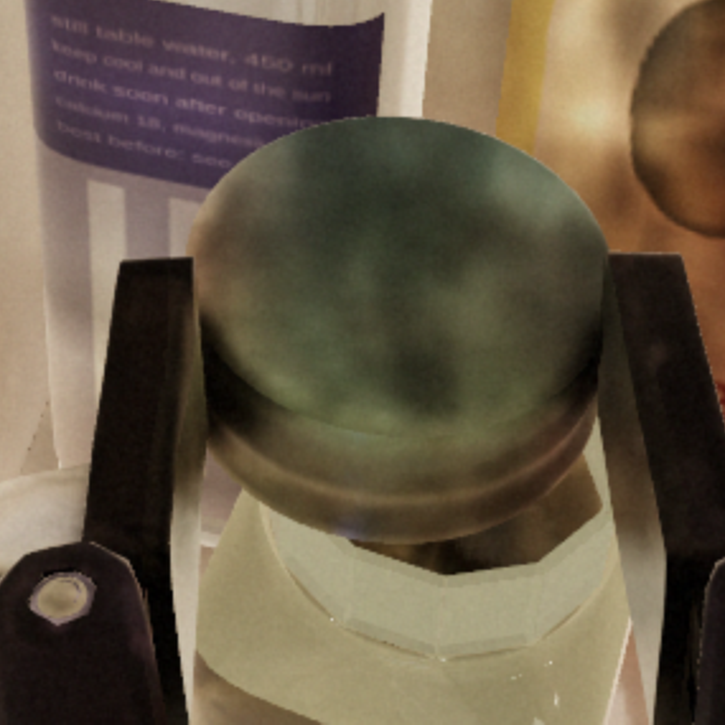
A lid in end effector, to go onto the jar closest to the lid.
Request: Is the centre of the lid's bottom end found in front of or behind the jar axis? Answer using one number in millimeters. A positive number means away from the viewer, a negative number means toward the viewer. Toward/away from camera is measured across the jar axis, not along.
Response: 2.0
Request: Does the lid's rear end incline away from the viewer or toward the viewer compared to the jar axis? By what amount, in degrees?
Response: Away, 1°
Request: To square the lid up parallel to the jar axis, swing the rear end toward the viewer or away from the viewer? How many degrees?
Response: Toward, 1°
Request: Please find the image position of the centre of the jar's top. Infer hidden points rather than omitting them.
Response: (445,424)
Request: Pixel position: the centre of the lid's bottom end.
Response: (388,361)
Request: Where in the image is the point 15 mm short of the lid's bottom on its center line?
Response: (395,262)
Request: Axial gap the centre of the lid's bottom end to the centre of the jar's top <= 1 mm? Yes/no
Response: No
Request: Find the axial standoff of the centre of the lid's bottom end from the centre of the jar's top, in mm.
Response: 6.5 mm
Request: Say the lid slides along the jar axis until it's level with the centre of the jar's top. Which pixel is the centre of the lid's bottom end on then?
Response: (385,401)
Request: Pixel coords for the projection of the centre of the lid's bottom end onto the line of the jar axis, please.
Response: (449,384)
